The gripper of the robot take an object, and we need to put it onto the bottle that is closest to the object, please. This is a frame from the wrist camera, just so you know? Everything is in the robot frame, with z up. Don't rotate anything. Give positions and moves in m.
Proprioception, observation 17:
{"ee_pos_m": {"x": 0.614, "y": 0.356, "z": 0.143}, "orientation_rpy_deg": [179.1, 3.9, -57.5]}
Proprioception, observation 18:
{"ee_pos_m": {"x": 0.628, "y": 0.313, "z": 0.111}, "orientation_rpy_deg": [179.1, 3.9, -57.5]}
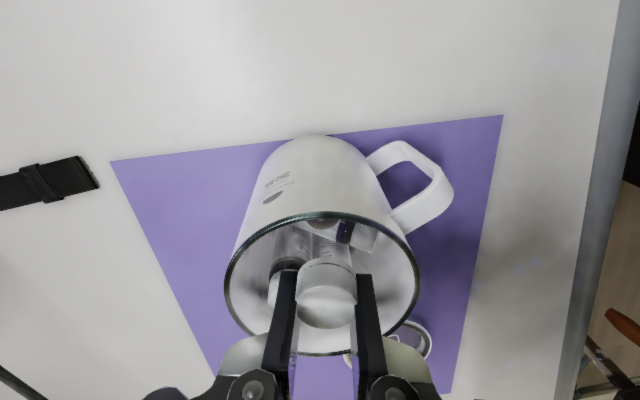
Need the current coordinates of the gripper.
{"x": 0.628, "y": 0.313, "z": 0.111}
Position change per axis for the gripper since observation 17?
{"x": 0.014, "y": -0.043, "z": -0.032}
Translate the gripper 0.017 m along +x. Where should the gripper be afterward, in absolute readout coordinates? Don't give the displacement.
{"x": 0.645, "y": 0.313, "z": 0.111}
